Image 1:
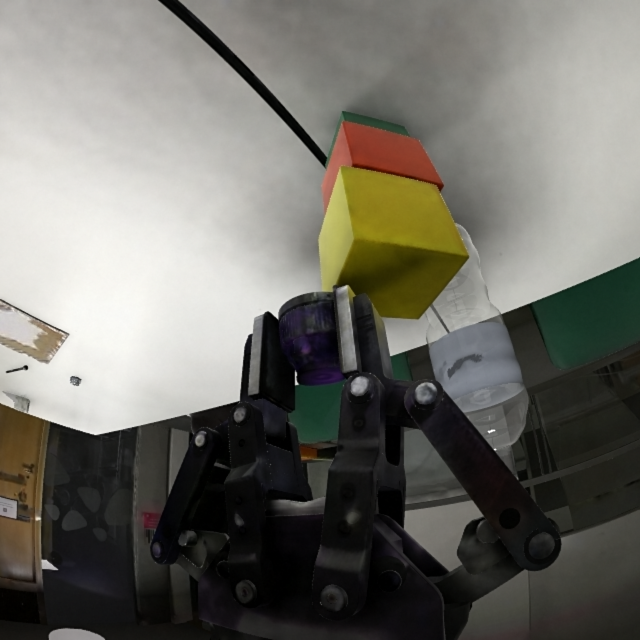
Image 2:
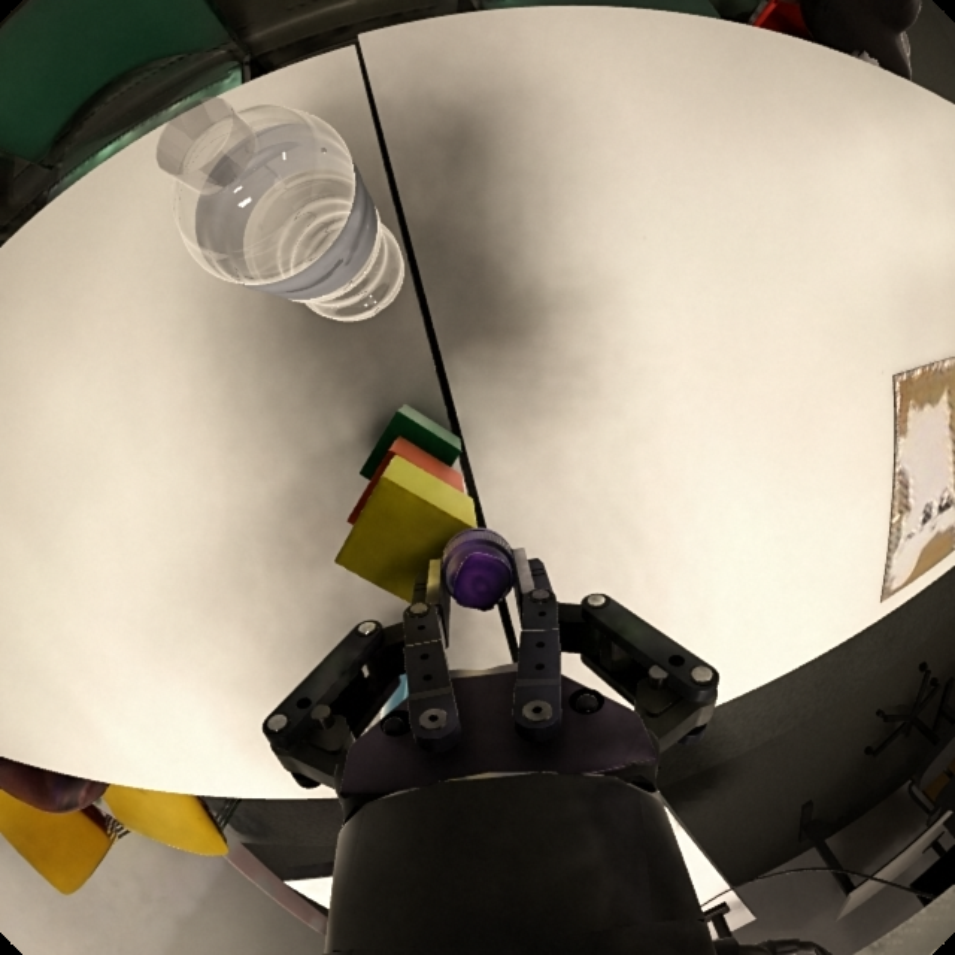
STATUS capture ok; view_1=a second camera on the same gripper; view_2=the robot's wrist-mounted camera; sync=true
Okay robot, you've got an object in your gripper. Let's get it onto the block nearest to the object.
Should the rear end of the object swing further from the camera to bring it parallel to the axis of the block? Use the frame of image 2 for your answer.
yes

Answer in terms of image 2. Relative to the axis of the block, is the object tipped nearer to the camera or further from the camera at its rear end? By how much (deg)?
4 degrees nearer

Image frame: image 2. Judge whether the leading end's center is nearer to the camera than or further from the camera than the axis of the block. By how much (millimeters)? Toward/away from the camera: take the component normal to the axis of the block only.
2 mm further

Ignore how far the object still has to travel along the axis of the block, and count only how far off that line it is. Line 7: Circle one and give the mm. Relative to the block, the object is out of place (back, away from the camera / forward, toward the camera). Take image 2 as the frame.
Back, away from the camera, 2 mm

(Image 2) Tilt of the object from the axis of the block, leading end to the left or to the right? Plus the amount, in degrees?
2 degrees right

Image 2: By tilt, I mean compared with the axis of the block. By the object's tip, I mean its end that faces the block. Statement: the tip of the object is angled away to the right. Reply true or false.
true

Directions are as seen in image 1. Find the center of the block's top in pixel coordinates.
(393, 287)

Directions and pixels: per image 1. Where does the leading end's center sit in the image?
(315, 311)

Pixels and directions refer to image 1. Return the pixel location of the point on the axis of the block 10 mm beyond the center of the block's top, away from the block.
(398, 307)

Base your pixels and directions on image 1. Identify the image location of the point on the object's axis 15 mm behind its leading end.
(319, 344)

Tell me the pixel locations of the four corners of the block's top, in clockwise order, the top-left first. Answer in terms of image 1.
(354, 238), (471, 256), (419, 320), (323, 315)

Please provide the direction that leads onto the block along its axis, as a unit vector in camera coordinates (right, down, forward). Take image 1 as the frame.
[-0.06, -0.86, 0.51]

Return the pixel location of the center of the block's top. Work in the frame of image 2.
(403, 547)

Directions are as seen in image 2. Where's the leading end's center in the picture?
(478, 561)

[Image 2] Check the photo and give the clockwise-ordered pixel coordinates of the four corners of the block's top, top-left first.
(381, 474), (478, 530), (424, 612), (332, 562)

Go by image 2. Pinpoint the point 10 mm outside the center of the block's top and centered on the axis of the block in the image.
(401, 556)

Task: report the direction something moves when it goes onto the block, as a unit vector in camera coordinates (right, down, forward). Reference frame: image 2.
[-0.05, -0.24, 0.97]

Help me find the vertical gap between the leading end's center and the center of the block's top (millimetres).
6

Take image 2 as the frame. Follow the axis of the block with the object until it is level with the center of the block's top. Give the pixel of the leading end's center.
(477, 556)

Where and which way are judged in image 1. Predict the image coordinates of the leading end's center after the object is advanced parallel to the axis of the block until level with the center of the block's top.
(315, 300)
